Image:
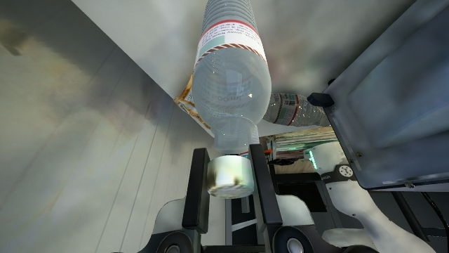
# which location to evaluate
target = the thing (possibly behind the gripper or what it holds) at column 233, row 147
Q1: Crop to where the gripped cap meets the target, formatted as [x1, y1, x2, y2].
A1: [170, 120, 270, 220]
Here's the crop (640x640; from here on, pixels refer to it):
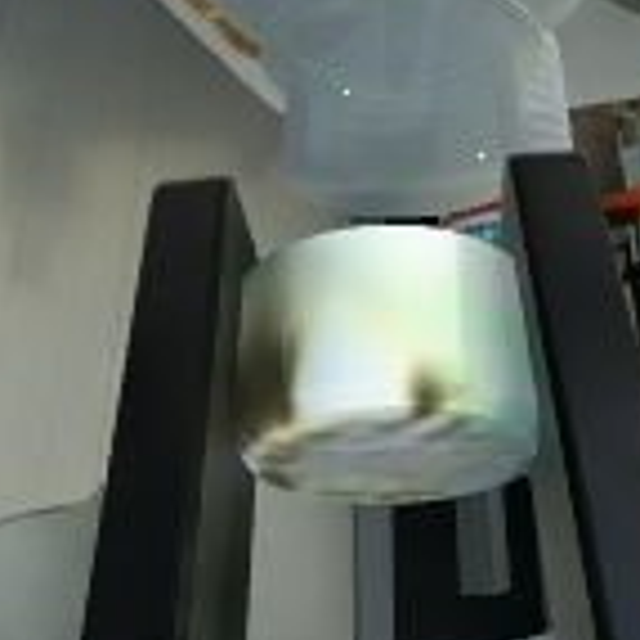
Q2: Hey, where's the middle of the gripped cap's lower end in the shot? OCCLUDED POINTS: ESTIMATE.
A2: (384,301)
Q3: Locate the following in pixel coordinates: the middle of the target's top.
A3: (403,176)
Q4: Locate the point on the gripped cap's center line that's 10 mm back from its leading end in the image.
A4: (388,410)
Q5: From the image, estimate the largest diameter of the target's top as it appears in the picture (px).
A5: 244 px
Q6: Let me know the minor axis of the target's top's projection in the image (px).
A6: 94 px
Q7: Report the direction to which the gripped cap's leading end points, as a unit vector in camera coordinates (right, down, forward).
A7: [-0.01, -0.73, 0.68]
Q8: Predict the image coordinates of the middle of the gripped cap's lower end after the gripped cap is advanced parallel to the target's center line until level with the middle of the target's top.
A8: (381,183)
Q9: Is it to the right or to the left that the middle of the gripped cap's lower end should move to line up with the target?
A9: right
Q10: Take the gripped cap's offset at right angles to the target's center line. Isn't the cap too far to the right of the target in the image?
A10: No
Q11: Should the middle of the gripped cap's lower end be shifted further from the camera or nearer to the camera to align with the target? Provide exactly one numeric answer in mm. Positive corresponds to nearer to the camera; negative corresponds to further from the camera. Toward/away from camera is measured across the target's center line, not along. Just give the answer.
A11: 1.6
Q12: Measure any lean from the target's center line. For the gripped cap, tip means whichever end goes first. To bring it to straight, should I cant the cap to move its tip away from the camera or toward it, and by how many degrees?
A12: Tip toward the camera, 12°
